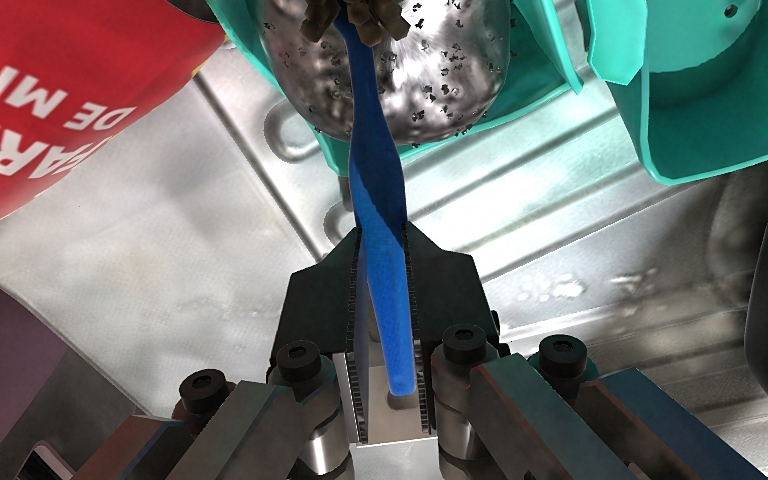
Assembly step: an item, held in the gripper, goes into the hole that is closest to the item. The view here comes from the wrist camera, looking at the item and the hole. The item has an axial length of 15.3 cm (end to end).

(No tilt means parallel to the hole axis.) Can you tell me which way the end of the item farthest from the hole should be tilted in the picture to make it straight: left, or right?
Right

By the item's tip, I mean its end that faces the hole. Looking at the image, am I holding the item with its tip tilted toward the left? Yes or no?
No

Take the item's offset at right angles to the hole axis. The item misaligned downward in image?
Yes

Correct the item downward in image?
No

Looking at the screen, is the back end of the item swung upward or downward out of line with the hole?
upward

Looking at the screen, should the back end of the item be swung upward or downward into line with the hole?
downward

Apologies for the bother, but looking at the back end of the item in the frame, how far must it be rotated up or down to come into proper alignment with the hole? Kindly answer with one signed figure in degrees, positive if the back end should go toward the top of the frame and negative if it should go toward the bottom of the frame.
-25.9°
